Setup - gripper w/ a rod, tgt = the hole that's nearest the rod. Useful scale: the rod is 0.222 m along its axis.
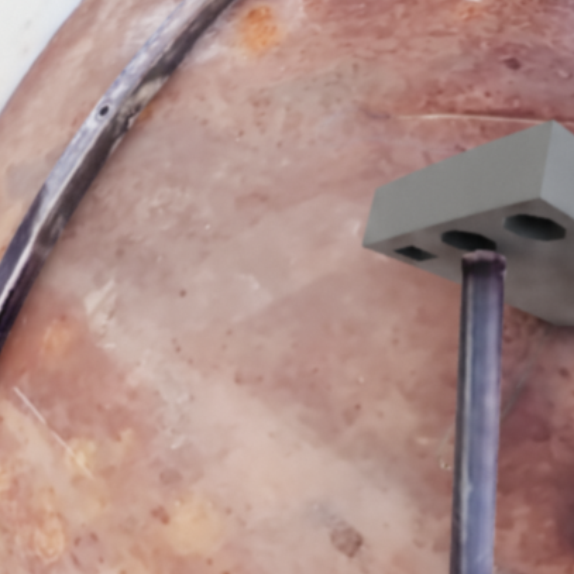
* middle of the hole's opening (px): x=468, y=241
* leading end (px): x=484, y=255
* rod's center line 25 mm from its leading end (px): x=480, y=341
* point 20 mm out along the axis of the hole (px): x=454, y=308
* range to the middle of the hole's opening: 16.6 cm
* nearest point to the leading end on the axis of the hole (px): x=466, y=251
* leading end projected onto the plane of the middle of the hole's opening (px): x=486, y=245
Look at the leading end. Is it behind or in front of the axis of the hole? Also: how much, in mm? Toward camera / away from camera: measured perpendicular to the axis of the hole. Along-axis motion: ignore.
0 mm
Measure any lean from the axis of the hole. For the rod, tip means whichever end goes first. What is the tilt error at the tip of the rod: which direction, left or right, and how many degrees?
Left, 8°
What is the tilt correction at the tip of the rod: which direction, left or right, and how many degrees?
Right, 8°
